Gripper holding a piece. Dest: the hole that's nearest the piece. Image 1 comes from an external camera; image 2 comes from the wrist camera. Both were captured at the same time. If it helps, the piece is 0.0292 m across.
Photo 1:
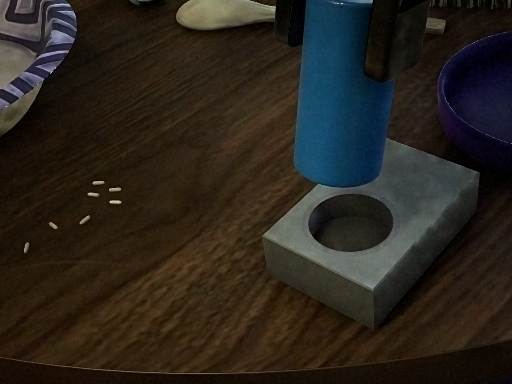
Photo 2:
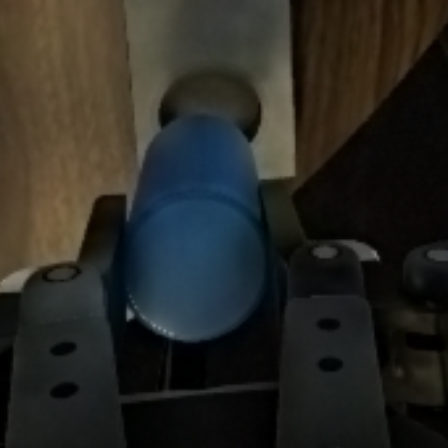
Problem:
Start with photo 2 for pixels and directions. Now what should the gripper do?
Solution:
Tilt the piece's rear end 12.4° away from the camera, pivoting on its leading end. Shift the piece 2.6 mm right and 2.3 mm toward the camera. Then guide it straight in.
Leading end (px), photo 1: [337, 165]
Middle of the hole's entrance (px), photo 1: [350, 221]
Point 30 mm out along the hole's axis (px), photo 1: [347, 155]
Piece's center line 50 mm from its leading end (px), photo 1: [353, 21]
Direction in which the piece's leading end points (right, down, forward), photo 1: [-0.04, 0.85, 0.53]
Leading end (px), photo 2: [199, 168]
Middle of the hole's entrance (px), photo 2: [210, 115]
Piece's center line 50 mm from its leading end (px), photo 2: [196, 246]
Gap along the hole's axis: 25.7 mm
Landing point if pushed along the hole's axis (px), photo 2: [201, 122]
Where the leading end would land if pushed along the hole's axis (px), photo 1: [340, 222]
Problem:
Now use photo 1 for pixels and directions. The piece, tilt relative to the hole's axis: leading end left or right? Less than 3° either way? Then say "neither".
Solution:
Left
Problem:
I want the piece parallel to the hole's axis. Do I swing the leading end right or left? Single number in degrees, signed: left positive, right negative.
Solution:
-8.6
